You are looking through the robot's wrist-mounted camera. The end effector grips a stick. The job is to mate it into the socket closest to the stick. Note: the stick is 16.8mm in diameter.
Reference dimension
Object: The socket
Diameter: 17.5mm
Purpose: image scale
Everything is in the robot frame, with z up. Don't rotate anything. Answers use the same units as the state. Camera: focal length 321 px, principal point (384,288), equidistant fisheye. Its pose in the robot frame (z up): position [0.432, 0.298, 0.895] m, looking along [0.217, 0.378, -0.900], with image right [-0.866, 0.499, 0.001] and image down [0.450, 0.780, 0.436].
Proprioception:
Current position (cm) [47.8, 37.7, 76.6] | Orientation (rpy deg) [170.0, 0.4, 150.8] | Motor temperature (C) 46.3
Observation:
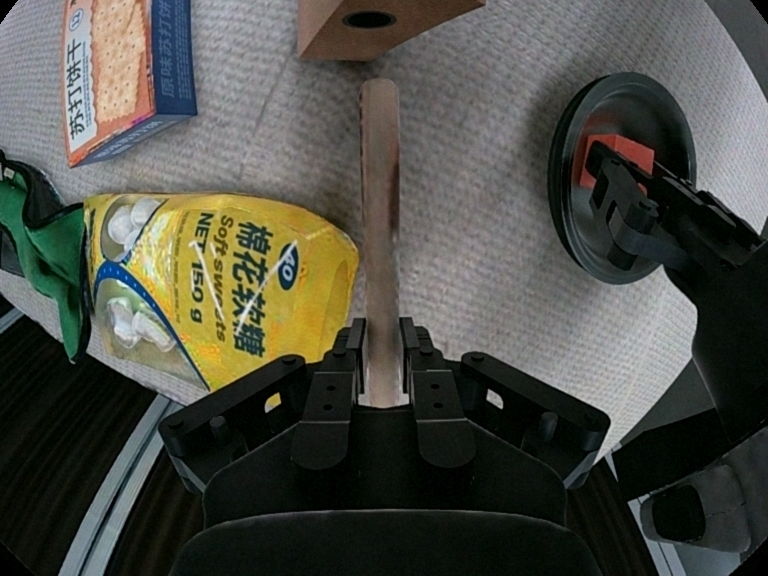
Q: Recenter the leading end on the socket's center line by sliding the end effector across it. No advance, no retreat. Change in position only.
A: [0.3, -0.2, 0.8]
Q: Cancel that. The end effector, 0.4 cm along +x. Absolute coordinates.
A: [48.2, 37.7, 76.6]
